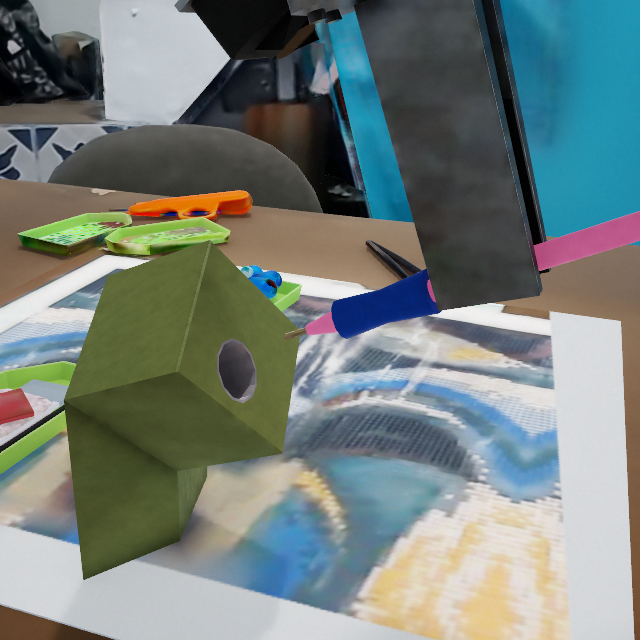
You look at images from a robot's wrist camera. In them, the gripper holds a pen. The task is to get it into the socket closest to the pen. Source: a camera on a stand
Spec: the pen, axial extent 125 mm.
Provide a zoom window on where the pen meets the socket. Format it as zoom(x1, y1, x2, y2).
zoom(110, 250, 410, 550)
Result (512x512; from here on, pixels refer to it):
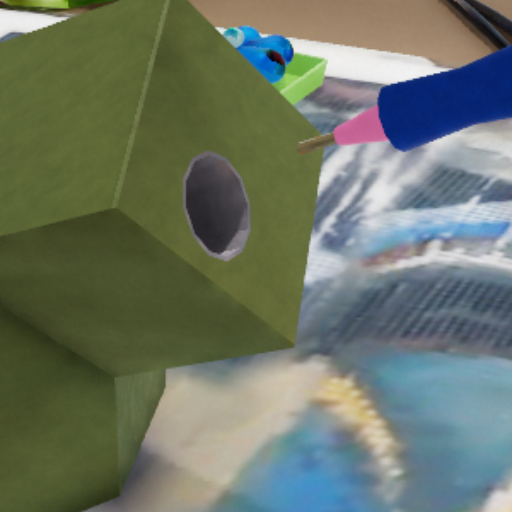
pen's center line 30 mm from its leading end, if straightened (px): [460, 107]

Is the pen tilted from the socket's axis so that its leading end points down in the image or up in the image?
down

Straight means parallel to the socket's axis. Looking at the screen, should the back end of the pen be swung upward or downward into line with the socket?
downward

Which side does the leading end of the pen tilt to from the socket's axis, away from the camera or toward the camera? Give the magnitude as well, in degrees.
away, 1 degree
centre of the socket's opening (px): [217, 205]
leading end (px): [299, 148]
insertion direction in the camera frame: [-0.85, 0.22, 0.47]

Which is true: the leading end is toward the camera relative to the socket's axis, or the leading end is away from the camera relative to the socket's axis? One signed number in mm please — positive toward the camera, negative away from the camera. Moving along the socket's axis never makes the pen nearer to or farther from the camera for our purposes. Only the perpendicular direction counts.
-8

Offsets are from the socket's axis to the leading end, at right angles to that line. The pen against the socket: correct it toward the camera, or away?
toward the camera
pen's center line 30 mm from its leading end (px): [456, 99]
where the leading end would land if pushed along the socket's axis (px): [234, 165]
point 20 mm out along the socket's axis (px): [318, 181]
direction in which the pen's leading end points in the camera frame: [-0.83, 0.27, 0.49]
